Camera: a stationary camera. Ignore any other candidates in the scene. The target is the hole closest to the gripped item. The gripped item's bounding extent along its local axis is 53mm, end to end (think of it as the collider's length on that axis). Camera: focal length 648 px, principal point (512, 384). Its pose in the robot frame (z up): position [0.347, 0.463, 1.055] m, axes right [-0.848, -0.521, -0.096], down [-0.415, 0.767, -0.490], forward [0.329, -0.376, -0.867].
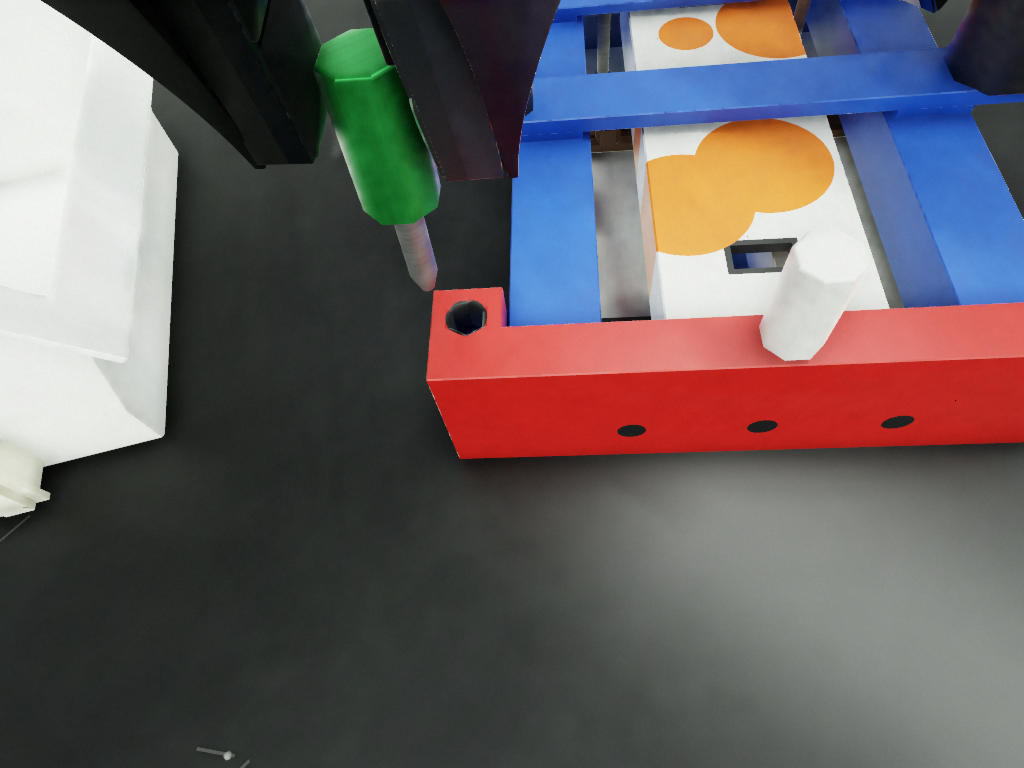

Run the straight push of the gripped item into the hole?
No. Swing the gripped item's back end 3 deg to the near side, pivoting on its leading end. Move the gripped item 6.2 mm right and 5.8 mm to the near side. Then guide it straight in.
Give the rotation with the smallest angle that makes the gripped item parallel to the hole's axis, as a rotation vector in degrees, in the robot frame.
[-4, -2, 0]
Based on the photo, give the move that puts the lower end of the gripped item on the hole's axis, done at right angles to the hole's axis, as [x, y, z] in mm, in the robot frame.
[-8.4, -0.7, 0.0]
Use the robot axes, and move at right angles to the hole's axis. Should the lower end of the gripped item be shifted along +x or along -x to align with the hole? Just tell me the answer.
-x
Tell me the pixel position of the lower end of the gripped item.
(428, 287)
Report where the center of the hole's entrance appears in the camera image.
(466, 316)
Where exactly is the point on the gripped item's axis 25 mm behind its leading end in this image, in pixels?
(402, 197)
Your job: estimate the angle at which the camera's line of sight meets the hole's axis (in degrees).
37
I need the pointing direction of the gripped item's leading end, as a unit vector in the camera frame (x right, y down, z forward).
[0.09, 0.55, 0.83]
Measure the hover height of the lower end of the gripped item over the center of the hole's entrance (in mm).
6.5
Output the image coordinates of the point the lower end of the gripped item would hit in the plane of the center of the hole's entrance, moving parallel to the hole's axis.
(434, 304)
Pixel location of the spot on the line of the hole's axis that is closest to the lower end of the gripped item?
(461, 299)
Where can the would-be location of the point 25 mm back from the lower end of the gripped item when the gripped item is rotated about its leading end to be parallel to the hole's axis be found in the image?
(400, 203)
